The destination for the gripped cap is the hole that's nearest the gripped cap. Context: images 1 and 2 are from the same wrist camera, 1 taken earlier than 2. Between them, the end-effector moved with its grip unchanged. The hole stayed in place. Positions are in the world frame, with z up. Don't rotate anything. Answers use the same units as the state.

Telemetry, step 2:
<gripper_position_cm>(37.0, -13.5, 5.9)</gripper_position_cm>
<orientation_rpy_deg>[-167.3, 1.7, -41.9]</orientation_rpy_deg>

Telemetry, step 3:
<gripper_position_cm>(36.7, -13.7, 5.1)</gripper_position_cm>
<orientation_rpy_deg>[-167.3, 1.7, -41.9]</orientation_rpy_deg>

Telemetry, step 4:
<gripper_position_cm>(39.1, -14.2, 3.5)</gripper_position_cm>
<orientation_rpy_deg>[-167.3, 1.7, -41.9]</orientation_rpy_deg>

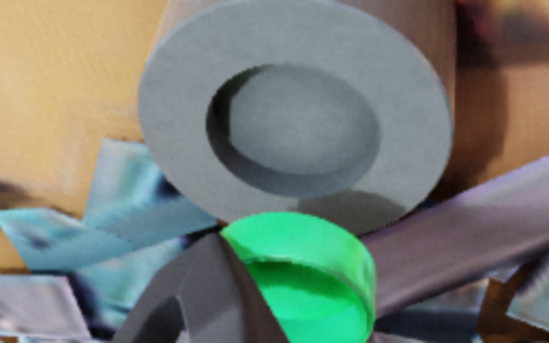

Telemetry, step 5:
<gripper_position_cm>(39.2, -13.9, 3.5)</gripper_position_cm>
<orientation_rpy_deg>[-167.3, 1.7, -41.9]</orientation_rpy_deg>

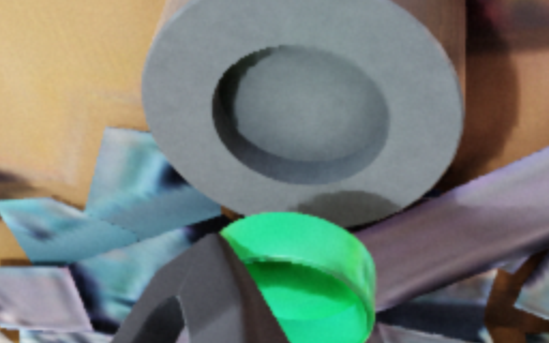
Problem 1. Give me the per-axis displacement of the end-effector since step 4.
(0.1, 0.3, 0.0)
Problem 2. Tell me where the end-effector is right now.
(39.2, -13.9, 3.5)
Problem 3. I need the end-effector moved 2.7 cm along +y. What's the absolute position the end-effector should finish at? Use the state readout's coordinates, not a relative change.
(39.2, -11.2, 3.5)
